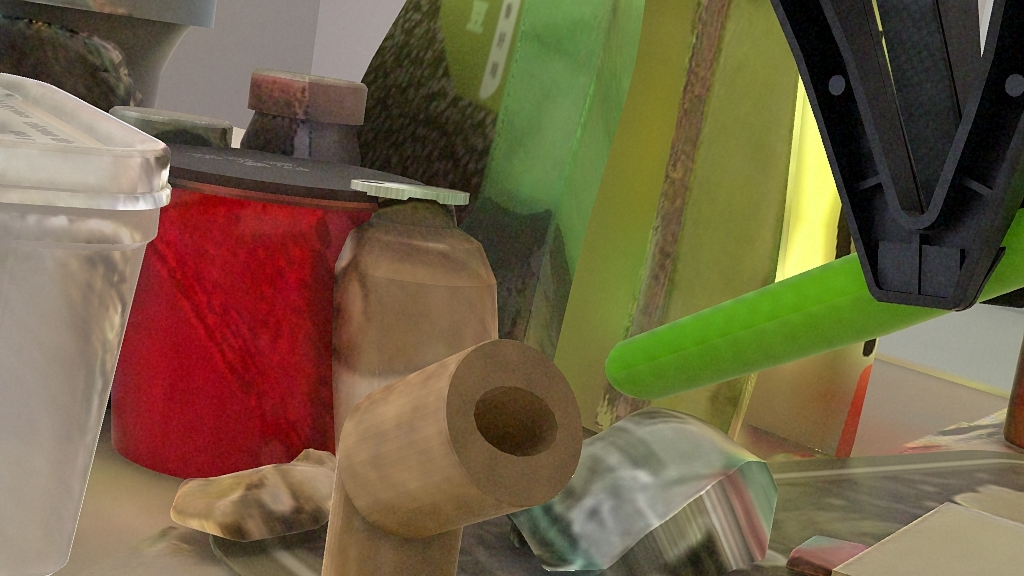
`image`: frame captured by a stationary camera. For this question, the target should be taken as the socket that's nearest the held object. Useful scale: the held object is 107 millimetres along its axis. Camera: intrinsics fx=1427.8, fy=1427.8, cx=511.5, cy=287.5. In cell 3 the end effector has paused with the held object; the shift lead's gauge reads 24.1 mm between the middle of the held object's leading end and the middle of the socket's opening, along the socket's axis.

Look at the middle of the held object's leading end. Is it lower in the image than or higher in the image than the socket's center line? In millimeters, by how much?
higher, 1.0 mm

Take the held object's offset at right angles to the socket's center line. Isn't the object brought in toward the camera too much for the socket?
No

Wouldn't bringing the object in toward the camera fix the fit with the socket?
Yes

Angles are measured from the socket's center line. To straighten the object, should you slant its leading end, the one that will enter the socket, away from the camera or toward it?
away
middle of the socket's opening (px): (516, 421)
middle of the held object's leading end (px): (629, 374)
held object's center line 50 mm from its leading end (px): (879, 291)
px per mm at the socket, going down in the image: 5.6
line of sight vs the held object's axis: 49°
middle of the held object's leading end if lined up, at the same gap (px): (602, 390)
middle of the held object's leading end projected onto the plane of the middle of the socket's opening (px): (543, 405)
